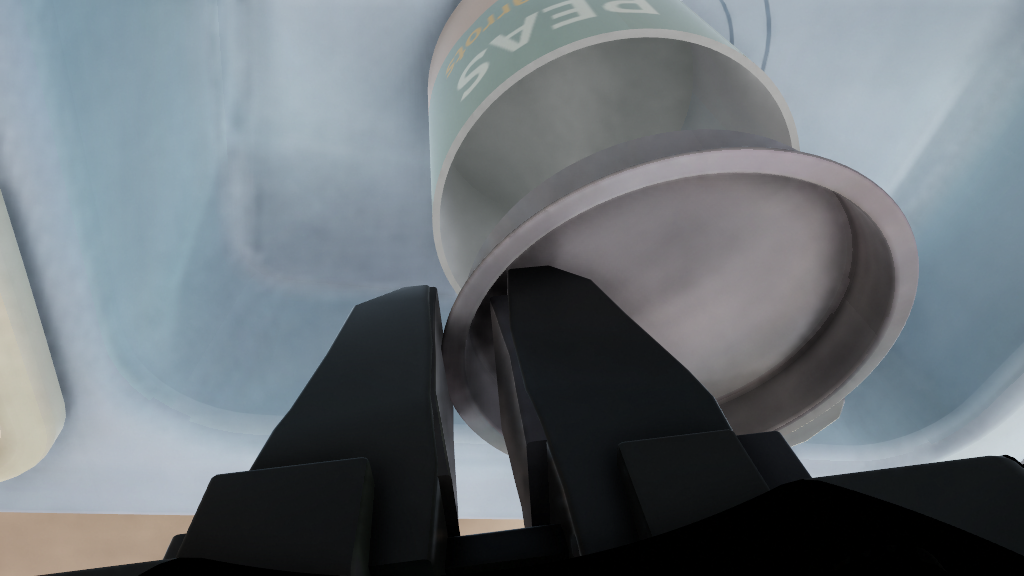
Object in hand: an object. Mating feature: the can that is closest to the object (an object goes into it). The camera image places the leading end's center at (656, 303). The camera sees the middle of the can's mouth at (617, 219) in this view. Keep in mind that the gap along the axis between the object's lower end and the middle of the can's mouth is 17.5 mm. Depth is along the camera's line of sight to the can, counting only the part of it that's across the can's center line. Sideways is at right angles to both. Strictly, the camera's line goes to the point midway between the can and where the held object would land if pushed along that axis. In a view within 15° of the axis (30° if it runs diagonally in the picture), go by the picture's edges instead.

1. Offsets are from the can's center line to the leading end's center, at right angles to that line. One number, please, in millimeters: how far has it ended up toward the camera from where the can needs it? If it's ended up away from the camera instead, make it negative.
-4.8 mm
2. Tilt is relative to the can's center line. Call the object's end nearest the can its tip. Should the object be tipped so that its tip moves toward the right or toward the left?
Its tip should move toward the left.
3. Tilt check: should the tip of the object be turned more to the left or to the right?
left
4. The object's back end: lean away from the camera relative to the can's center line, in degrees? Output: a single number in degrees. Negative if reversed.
3.2
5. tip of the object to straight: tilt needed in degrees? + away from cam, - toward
+3.2°
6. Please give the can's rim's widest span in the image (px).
365 px
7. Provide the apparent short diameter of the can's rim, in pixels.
292 px
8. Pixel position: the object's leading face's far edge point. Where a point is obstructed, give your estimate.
(701, 401)
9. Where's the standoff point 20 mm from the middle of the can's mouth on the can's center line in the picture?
(650, 293)
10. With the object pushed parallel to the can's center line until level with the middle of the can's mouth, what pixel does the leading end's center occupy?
(626, 239)
